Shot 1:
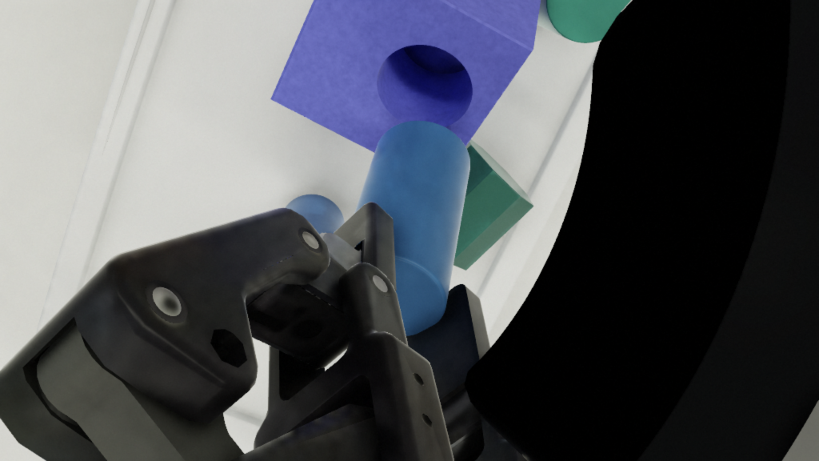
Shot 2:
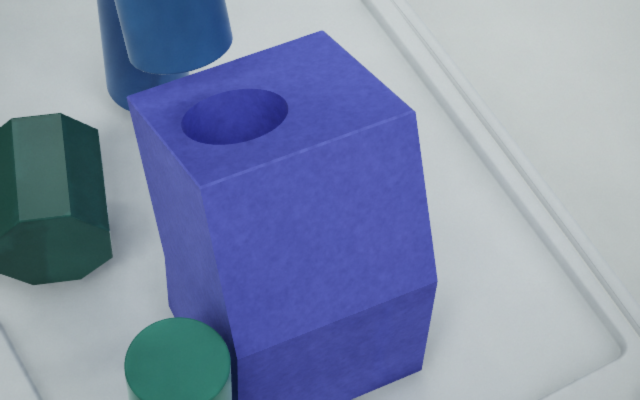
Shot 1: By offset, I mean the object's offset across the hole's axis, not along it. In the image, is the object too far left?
No

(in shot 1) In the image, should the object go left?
Yes

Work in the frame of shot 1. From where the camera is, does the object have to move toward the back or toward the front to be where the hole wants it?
front

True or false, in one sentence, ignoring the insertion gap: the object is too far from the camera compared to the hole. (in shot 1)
True, it is too far from the camera.

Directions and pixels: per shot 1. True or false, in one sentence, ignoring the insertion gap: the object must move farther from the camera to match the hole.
False, it must not move farther from the camera.
